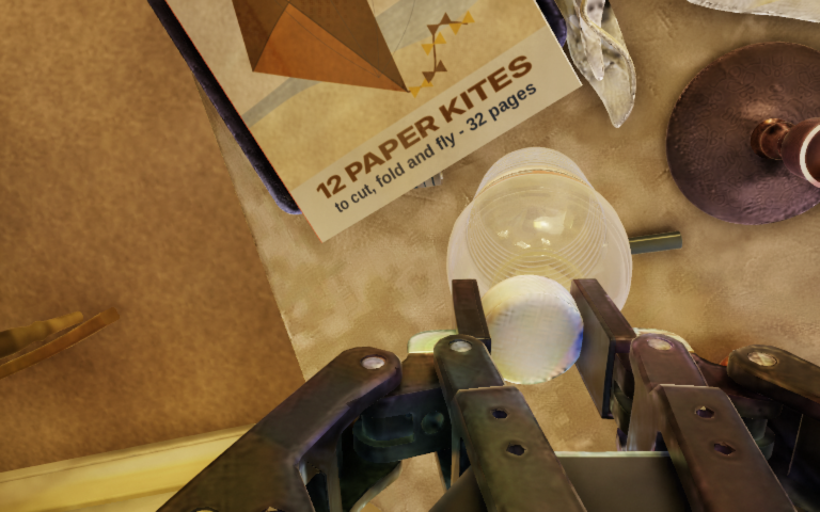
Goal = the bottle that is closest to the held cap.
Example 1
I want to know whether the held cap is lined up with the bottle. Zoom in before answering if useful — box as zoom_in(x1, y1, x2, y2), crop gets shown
zoom_in(450, 230, 620, 400)
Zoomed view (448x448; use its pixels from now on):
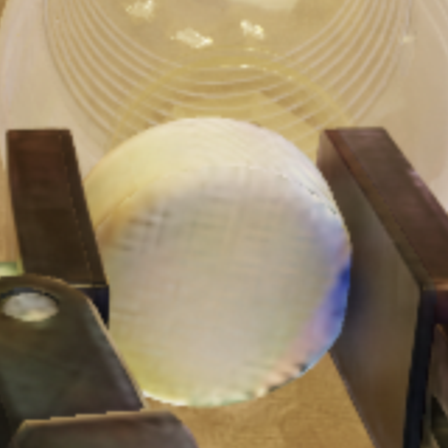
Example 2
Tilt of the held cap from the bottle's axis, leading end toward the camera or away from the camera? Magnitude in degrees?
toward, 10°
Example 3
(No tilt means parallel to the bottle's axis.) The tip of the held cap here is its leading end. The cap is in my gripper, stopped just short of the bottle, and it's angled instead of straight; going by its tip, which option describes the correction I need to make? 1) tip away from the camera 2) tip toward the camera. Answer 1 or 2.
1
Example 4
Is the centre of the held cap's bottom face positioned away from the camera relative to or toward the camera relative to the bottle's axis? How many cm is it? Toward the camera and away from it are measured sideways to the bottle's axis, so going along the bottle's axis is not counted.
away, 0.1 cm
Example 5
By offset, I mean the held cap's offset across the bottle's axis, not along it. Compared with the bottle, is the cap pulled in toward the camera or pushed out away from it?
Pushed out
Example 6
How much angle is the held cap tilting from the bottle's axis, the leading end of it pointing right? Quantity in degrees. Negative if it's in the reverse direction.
-10
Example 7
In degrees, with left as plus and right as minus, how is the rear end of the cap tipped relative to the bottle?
-10°
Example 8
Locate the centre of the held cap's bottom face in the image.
(198, 240)
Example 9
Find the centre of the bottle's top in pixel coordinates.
(233, 212)
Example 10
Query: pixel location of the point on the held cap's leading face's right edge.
(336, 229)
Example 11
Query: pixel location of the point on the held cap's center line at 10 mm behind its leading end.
(214, 291)
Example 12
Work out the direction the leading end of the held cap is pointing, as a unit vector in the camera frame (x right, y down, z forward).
[0.00, -0.41, 0.91]
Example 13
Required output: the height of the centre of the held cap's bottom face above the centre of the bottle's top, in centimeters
0.6 cm
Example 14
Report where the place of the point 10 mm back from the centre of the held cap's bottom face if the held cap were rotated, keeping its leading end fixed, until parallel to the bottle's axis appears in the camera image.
(197, 276)
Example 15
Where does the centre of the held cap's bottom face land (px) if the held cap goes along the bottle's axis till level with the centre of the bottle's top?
(198, 219)
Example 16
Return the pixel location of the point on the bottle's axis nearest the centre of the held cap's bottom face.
(234, 233)
